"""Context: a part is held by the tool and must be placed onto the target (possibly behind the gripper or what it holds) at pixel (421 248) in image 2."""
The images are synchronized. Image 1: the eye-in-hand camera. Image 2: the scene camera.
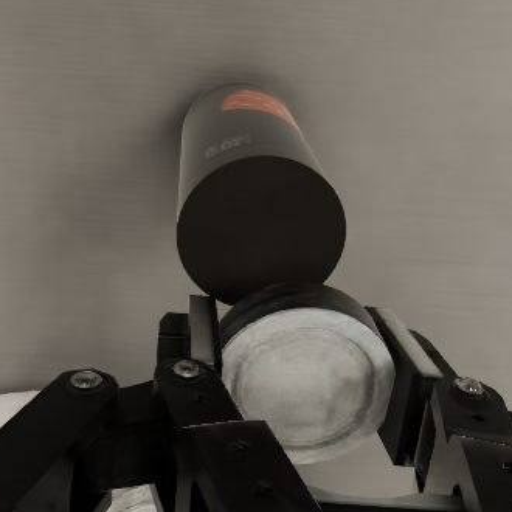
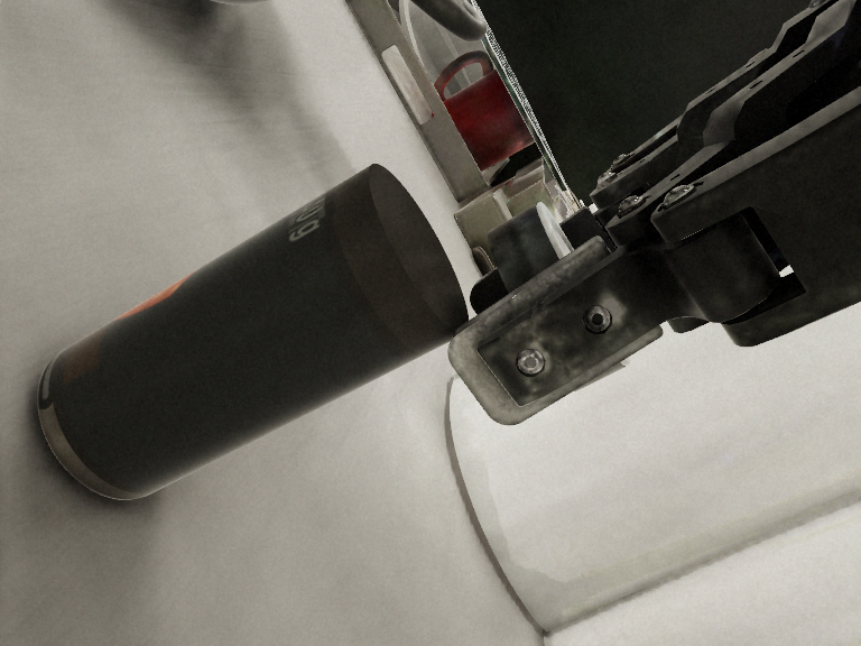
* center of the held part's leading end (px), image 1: (293, 358)
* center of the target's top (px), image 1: (260, 236)
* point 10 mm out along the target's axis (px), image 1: (264, 255)
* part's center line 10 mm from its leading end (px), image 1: (300, 383)
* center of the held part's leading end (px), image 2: (533, 310)
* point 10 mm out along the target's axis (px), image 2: (463, 225)
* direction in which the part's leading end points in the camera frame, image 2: [-0.84, 0.47, 0.27]
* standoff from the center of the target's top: 13.0 mm
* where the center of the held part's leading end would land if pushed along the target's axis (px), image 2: (482, 335)
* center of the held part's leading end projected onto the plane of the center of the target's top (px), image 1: (286, 328)

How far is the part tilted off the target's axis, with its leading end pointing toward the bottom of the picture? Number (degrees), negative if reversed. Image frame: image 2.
1

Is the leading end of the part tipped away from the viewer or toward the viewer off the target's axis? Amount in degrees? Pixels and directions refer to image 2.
0°

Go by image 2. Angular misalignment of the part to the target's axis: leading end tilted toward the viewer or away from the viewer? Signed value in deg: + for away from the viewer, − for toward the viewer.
0

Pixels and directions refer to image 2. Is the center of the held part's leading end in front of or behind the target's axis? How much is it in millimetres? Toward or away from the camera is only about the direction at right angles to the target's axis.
behind, 13.2 mm

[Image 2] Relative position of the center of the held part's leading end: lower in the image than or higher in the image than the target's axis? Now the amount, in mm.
lower, 23.0 mm

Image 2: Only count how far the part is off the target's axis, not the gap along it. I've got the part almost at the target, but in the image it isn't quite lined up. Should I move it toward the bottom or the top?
top

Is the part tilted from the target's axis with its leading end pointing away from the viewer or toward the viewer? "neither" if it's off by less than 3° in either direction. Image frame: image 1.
neither

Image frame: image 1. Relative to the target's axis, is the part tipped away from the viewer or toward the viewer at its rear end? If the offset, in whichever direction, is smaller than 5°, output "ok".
ok

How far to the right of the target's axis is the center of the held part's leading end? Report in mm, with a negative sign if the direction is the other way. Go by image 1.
1.1

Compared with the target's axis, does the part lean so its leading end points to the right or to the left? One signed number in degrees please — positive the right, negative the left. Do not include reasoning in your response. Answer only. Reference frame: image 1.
-1

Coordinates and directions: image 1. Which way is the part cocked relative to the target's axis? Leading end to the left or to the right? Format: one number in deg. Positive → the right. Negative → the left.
-1
